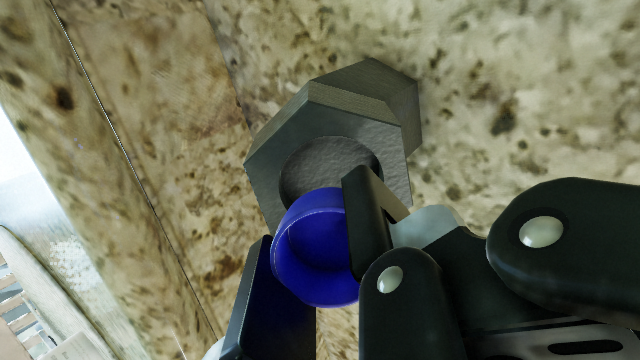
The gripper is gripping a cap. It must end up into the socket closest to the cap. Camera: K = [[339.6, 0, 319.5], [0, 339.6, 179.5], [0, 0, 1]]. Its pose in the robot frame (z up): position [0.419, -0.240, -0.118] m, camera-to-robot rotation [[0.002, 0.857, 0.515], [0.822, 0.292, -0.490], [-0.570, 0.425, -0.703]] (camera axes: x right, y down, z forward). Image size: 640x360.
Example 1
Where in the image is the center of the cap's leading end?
(331, 229)

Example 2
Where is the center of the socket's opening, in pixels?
(331, 186)

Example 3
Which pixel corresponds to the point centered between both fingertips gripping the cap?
(328, 228)

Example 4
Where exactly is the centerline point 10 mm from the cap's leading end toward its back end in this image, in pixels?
(330, 250)

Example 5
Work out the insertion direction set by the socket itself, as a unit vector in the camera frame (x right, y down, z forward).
[-0.01, -0.46, 0.89]

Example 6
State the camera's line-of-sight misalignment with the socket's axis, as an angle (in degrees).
29

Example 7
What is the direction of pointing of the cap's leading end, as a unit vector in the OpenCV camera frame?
[0.05, -0.40, 0.92]

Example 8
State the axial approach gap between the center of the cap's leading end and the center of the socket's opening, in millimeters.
19

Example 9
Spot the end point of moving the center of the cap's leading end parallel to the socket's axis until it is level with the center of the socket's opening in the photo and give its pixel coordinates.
(328, 196)

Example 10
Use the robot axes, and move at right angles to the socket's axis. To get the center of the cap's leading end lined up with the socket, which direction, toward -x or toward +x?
-x

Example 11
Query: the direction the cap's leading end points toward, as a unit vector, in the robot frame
[0.13, -0.53, -0.84]

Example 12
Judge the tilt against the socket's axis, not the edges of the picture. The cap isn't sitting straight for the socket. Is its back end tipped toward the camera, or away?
Toward

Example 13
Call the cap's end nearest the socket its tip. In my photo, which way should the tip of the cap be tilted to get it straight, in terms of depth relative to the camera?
Toward the camera

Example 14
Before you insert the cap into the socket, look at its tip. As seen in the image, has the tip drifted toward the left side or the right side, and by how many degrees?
The right side, 3 degrees

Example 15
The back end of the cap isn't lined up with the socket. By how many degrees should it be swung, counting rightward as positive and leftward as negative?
+3°

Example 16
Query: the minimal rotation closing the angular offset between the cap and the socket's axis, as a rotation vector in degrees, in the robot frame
[-3, 3, -2]

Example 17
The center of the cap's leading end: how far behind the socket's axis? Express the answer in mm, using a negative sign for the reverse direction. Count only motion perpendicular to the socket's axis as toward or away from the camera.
4

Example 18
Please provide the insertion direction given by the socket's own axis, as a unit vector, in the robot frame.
[0.06, -0.58, -0.81]
